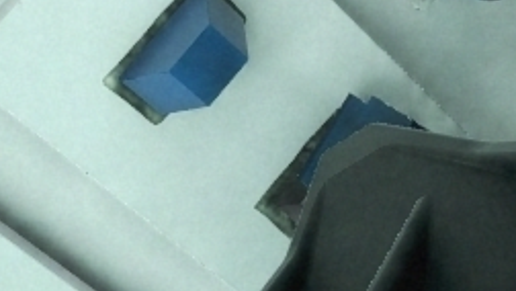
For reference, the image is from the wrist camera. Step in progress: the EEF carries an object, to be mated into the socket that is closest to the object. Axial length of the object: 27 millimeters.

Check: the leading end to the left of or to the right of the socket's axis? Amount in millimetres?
right, 2.0 mm
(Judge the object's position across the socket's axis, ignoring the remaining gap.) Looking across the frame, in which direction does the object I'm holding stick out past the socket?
To the right.
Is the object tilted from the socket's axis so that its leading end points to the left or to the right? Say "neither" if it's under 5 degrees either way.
neither
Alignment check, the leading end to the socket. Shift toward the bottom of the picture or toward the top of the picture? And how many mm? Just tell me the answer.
down, 6.9 mm
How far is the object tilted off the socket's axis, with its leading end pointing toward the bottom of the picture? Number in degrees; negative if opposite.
-2
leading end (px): (342, 146)
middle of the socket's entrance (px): (325, 180)
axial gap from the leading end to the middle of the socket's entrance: 3.0 mm
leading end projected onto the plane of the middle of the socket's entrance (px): (335, 141)
